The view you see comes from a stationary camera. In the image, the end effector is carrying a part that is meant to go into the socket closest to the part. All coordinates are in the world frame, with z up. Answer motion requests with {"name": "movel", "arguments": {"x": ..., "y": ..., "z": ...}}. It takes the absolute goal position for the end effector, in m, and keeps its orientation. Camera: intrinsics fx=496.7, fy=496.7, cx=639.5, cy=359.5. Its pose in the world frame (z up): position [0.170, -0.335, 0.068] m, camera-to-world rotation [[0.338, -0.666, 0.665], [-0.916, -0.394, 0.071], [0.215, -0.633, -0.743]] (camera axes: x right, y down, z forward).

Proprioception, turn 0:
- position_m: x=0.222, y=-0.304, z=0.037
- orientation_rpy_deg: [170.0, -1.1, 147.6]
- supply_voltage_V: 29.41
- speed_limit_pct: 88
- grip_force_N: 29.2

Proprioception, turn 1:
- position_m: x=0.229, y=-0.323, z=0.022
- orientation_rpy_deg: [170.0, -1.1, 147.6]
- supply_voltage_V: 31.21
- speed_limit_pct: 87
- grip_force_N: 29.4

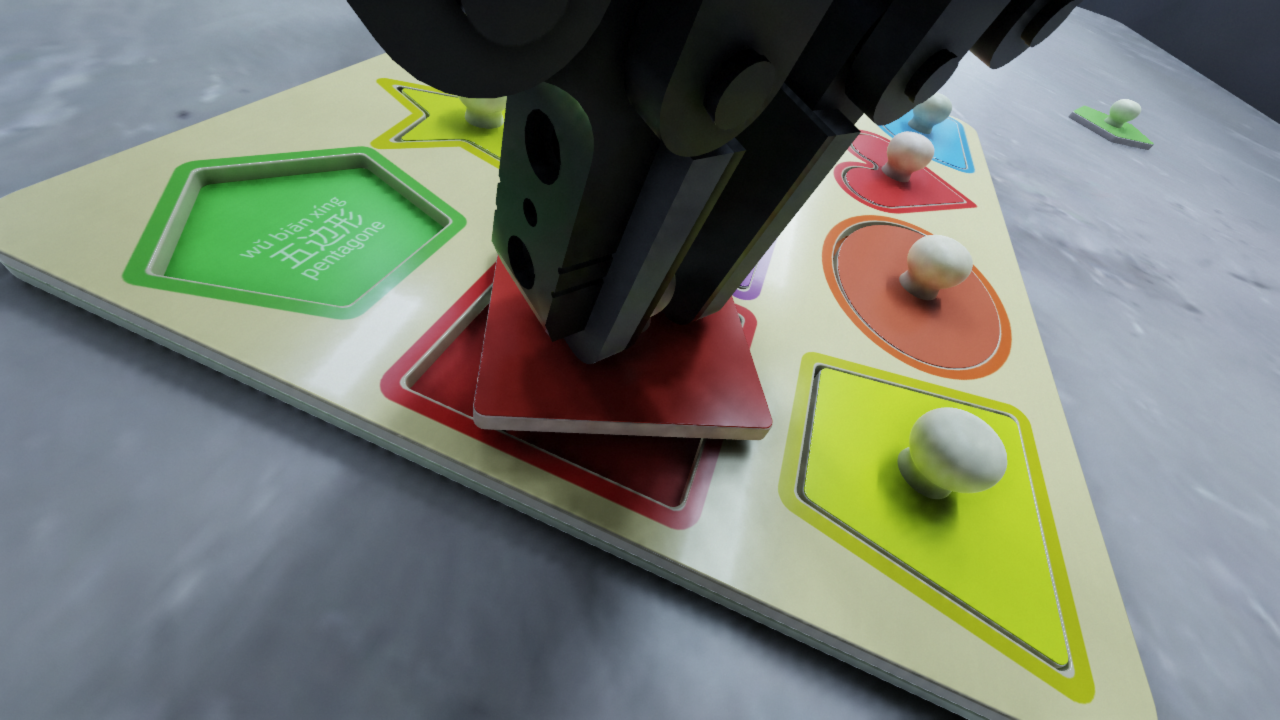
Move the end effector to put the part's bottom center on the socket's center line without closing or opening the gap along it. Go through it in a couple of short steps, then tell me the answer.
Now at x=0.229, y=-0.323, z=0.022
Move by x=-0.003, y=0.002, z=0.000
x: 0.229 - 0.003 = 0.226
y: -0.323 + 0.002 = -0.321
z: 0.022 + 0.000 = 0.022
Answer: {"name": "movel", "arguments": {"x": 0.226, "y": -0.321, "z": 0.022}}
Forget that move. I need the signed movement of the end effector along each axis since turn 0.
x=0.007, y=-0.019, z=-0.015
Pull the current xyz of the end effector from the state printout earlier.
x=0.229, y=-0.323, z=0.022
